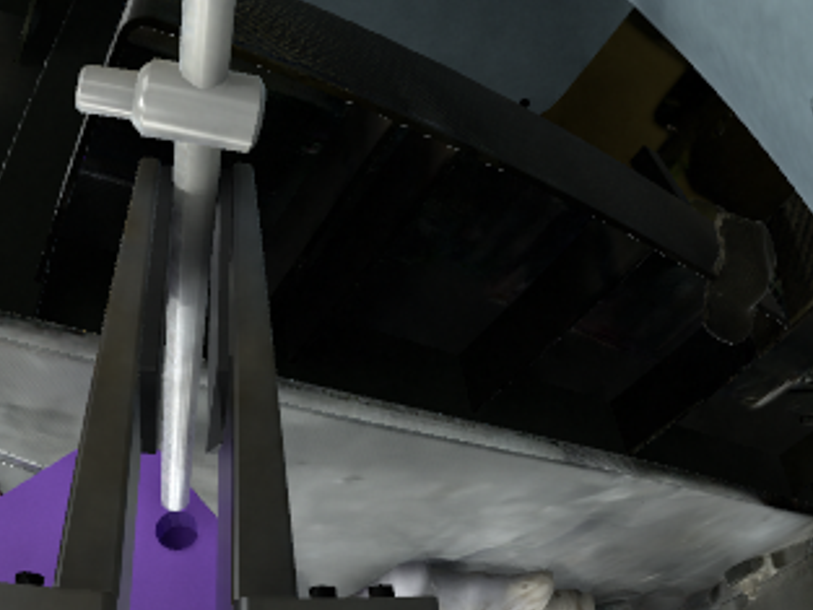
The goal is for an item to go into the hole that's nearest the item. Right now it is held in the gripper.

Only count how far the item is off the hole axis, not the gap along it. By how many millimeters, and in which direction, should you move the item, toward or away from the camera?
4.9 mm toward the camera
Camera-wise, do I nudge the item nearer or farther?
nearer
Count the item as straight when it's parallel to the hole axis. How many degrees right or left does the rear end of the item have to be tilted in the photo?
8° left.
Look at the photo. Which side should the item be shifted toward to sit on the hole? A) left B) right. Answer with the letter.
A
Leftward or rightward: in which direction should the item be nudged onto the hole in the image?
Leftward
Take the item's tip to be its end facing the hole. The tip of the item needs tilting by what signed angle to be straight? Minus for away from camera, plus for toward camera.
-3°
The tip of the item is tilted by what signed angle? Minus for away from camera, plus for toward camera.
+3°
